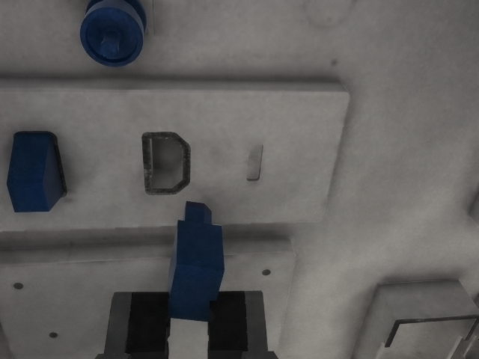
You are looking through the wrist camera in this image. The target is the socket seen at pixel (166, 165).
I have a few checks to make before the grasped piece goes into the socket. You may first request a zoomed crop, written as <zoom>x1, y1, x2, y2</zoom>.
<zoom>30, 80, 270, 320</zoom>
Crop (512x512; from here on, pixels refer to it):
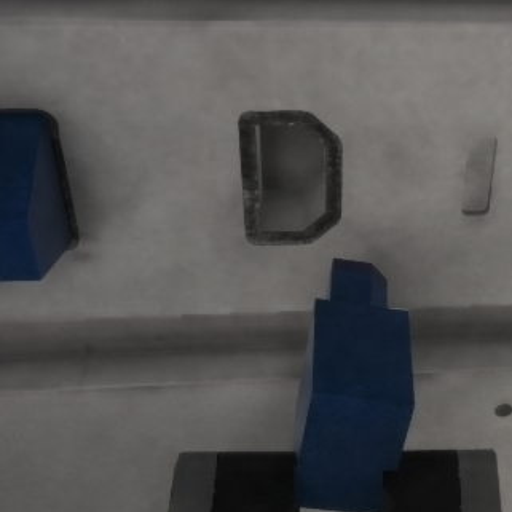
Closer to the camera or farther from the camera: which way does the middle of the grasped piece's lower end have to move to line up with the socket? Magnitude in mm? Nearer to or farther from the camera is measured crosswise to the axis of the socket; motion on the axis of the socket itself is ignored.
13.6 mm closer
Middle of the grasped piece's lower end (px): [351, 308]
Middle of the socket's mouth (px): [292, 181]
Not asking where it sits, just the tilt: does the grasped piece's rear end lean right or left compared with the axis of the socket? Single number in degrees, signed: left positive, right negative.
5
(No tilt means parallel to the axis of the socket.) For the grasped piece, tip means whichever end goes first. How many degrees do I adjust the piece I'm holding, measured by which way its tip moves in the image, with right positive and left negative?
-5°
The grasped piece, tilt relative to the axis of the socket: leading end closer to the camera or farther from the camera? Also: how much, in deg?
0 degrees
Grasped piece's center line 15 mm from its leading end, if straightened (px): [357, 384]
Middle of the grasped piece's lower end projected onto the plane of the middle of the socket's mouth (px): [347, 252]
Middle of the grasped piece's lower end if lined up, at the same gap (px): [292, 236]
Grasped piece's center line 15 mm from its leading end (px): [348, 384]
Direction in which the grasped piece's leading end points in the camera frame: [-0.04, -0.59, 0.81]
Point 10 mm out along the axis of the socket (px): [292, 221]
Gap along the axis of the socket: 13.2 mm
